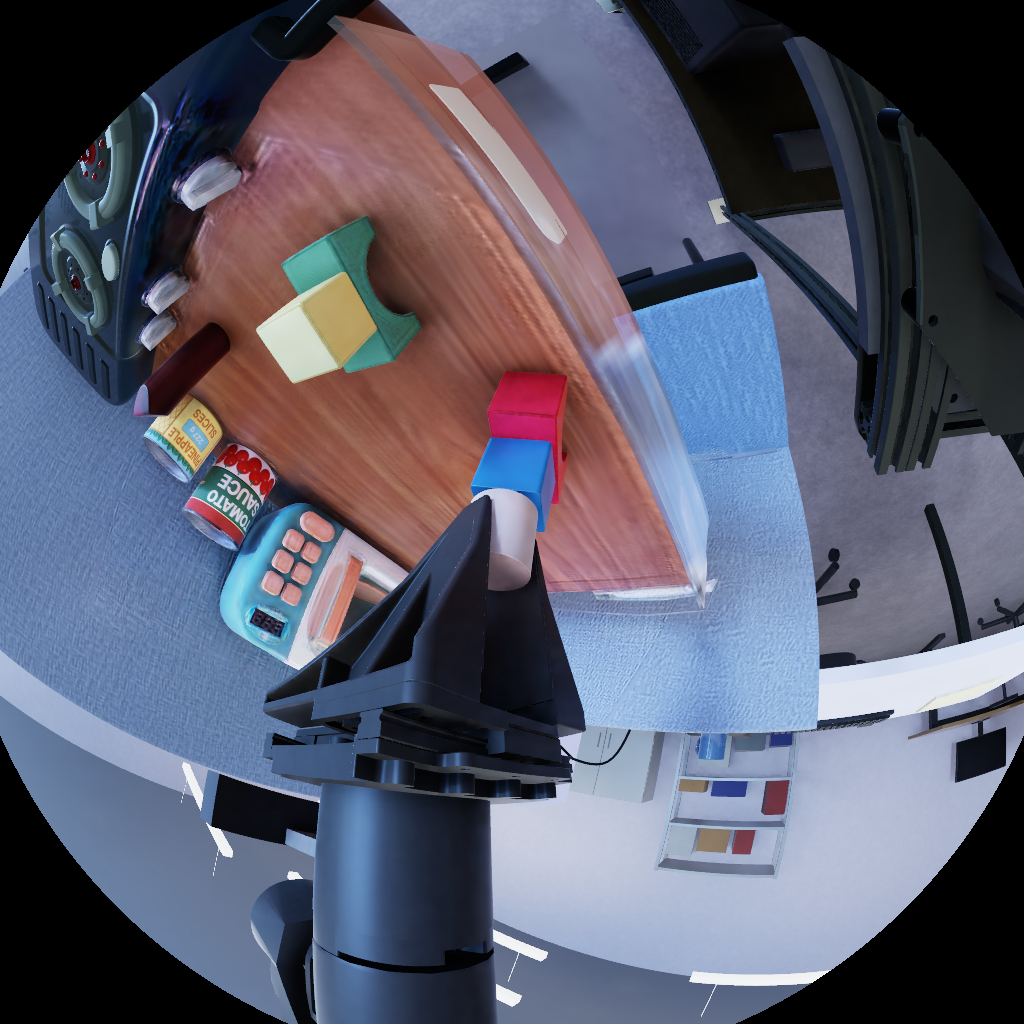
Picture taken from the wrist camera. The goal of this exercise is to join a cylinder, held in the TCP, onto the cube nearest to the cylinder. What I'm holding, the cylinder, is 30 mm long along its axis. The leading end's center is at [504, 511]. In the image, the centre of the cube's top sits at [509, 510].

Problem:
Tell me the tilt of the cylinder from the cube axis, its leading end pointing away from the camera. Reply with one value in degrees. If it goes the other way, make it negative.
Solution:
+6

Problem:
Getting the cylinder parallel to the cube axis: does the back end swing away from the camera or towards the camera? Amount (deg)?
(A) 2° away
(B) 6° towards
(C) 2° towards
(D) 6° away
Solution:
D

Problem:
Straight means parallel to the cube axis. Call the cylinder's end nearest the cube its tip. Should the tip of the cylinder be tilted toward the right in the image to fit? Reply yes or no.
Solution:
yes

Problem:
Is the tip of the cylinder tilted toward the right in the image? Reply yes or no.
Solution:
no

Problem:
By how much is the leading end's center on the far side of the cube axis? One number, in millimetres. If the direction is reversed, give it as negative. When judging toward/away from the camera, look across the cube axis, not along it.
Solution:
-3

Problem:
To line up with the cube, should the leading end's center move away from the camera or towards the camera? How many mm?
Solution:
3 mm away

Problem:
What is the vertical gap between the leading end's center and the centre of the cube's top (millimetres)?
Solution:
3

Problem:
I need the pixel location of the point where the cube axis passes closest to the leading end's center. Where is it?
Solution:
[507, 516]

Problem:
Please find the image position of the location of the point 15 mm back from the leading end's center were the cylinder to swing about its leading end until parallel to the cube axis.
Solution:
[494, 541]

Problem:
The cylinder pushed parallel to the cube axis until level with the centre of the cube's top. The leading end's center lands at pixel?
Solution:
[505, 505]
